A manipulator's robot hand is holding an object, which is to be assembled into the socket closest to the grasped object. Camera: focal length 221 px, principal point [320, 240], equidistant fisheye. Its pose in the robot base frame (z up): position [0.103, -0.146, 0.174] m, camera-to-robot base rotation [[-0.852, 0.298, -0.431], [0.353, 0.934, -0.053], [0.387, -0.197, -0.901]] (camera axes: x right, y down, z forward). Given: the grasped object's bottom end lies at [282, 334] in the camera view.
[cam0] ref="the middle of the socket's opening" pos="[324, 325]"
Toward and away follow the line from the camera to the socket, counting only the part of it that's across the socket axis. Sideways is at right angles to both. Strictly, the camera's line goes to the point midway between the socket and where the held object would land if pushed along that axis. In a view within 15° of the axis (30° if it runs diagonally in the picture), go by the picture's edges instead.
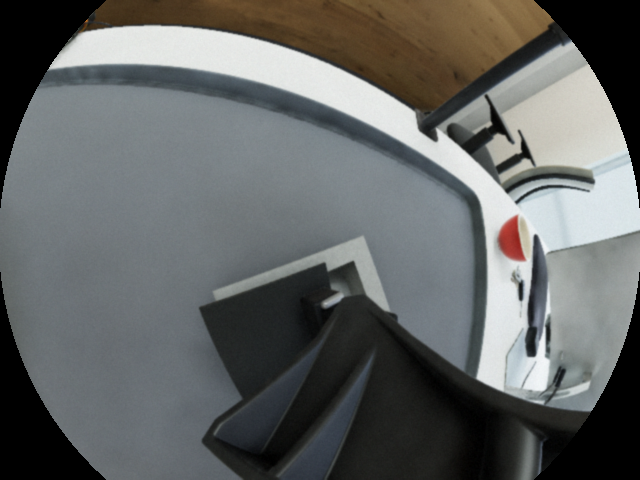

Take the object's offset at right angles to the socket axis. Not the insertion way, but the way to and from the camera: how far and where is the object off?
24.7 mm too close to the camera
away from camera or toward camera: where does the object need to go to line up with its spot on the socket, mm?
away from camera, 24.7 mm
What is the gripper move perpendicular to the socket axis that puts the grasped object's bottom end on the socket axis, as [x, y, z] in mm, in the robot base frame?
[-28.2, 9.7, 0.0]
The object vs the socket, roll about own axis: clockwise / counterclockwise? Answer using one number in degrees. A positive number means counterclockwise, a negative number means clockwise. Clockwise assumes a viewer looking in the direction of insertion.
-2
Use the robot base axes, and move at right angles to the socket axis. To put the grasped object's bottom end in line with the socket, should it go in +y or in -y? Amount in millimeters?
9.7 mm +y
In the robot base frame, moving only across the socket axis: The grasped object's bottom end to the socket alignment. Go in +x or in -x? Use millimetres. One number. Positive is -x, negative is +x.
28.2
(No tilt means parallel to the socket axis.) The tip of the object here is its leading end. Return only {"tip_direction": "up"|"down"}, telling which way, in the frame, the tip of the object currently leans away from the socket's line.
{"tip_direction": "up"}
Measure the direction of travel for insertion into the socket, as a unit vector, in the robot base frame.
[0.00, 0.00, -1.00]
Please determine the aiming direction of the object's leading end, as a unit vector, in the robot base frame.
[0.11, -0.24, -0.96]
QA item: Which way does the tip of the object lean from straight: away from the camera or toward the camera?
The tip leans 15° toward the camera.
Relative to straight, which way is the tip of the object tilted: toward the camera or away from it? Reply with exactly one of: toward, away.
toward
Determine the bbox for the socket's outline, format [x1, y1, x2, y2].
[251, 260, 381, 390]
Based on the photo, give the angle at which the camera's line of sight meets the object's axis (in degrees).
33
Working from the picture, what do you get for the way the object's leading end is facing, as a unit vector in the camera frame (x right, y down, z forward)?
[-0.55, 0.00, 0.83]
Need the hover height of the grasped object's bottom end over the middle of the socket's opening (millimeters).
11.3
